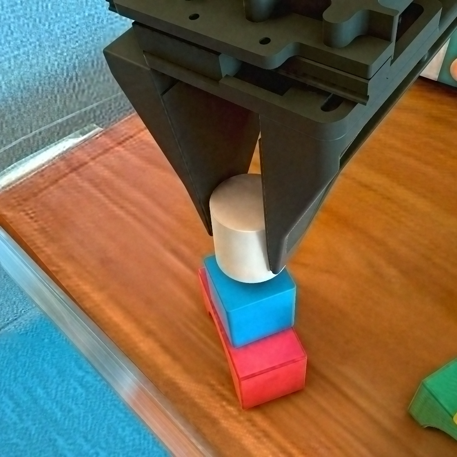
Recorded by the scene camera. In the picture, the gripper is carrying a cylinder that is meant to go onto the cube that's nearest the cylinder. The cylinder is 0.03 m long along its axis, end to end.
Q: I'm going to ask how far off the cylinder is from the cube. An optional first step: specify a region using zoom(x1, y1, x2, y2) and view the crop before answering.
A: zoom(100, 160, 310, 370)
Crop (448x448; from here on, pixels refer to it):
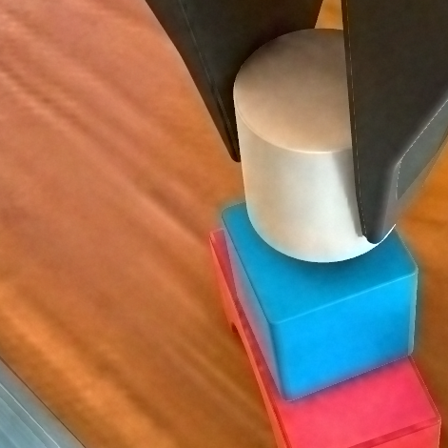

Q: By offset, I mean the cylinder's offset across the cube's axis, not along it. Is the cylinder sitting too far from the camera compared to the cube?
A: Yes

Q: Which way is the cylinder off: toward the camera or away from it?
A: Away from the camera, 2.6 mm.

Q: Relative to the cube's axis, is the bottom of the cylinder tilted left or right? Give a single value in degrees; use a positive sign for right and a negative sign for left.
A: -1

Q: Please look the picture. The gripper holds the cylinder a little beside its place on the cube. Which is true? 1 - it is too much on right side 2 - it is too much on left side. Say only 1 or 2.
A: 1

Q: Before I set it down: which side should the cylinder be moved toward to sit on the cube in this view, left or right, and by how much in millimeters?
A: Left, 1.9 millimeters

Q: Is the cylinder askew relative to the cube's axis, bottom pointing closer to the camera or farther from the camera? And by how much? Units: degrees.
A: 0 deg
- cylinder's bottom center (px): (323, 199)
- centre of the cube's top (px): (316, 239)
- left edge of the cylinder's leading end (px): (246, 204)
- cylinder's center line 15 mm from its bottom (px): (322, 146)
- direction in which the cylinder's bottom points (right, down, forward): [0.06, 0.66, 0.75]

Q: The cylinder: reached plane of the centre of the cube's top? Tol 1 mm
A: no
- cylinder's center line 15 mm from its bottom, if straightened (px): (320, 146)
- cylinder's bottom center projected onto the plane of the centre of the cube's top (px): (325, 227)
